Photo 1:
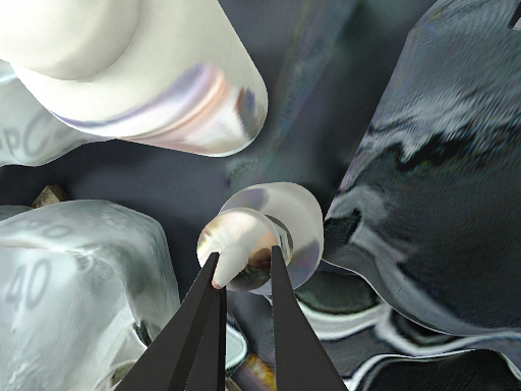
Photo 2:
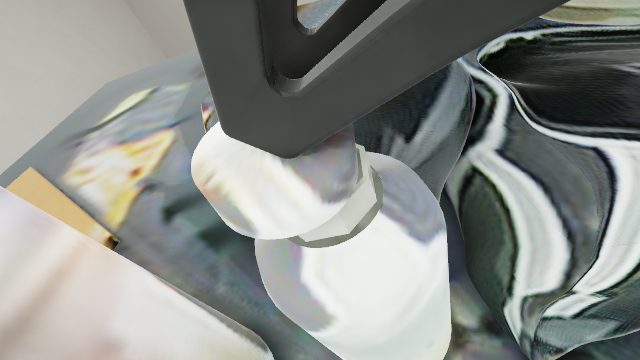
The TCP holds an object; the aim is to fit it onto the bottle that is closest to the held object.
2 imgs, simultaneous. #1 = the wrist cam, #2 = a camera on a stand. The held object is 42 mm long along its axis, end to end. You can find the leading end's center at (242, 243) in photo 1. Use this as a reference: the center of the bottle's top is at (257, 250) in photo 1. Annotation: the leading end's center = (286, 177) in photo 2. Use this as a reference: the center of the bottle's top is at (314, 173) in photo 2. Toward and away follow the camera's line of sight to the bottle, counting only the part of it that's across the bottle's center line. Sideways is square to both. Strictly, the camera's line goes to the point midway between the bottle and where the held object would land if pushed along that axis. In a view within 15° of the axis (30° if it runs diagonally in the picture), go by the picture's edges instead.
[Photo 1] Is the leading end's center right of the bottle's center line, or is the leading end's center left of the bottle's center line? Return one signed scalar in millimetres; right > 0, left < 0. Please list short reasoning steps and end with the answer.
Leading end at (242, 243), bottle at (257, 250)
Gap along the axis ≈ 5.8 mm
Pushed straight on, it lands at (245, 241)
Its miss has a component of 11.7 px left
Scale that way ≈ 1.95 px/mm
Offset = 11.7 / 1.95 = 6.0 mm
=> -6.0
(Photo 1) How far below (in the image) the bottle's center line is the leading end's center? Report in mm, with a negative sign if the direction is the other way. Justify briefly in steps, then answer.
Leading end at (242, 243), bottle at (257, 250)
Gap along the axis ≈ 5.8 mm
Pushed straight on, it lands at (245, 241)
Its miss has a component of 9.1 px up in the image
Scale that way ≈ 1.97 px/mm
Offset = 9.1 / 1.97 = 4.6 mm
=> -4.6
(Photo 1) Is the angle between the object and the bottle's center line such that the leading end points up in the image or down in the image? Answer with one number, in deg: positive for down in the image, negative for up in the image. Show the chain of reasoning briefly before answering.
Leading end at (242, 243)
30 mm back along its center line: (226, 270)
If it were straight, that would be at (225, 259)
The difference has a component of 11.6 px down in the image
At about 2.49 px/mm, that's 11.6 / 2.49 = 4.7 mm
Its back end leans asin(4.7 / 30) = 9° that way, so its leading end points up in the image
=> -9
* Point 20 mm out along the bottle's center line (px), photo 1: (249, 261)
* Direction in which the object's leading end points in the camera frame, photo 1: [0.17, -0.21, 0.96]
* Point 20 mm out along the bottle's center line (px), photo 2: (285, 115)
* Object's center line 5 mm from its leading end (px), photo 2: (280, 163)
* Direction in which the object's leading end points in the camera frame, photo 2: [0.18, 0.66, 0.73]
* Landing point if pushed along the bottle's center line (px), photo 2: (295, 191)
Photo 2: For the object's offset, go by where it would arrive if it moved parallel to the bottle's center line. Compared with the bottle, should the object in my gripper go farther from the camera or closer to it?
It should go farther from the camera.
